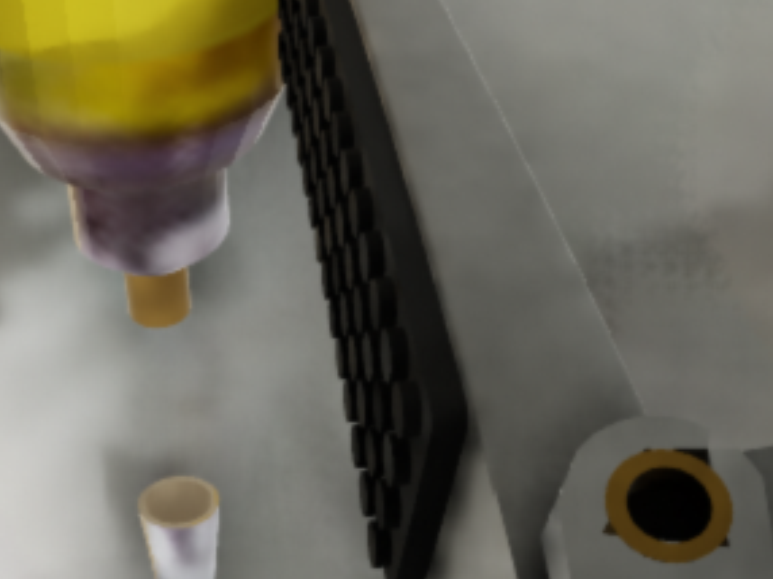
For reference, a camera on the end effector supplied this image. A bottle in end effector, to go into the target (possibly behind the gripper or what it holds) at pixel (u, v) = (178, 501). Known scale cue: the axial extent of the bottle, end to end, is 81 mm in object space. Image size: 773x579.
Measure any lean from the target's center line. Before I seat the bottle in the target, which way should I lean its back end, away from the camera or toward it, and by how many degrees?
Away from the camera, by 8 degrees.
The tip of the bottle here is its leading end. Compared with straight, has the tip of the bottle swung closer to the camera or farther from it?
farther
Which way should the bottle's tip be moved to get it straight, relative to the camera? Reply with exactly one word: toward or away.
toward
